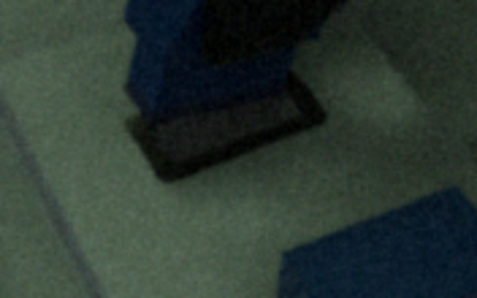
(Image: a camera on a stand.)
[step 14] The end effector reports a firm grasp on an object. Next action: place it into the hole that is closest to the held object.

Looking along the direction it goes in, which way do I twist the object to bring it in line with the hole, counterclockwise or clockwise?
Twist it 4° clockwise.
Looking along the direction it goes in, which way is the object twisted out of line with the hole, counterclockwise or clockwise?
It's twisted 4° counterclockwise out of line.
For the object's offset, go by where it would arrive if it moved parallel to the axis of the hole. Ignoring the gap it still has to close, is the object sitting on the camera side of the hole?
Yes
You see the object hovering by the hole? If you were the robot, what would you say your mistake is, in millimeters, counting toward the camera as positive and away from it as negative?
+7.4 mm
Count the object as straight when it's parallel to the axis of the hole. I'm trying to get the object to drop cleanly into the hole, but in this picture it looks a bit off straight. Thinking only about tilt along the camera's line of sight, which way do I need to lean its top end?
Toward the camera
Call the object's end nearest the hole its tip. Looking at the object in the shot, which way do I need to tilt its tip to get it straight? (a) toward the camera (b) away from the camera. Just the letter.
b
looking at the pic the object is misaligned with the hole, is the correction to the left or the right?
to the right
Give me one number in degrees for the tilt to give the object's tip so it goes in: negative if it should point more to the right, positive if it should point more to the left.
-13°
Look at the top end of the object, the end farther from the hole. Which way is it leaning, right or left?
Right
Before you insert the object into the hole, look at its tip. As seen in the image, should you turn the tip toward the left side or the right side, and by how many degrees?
The right side, 13 degrees
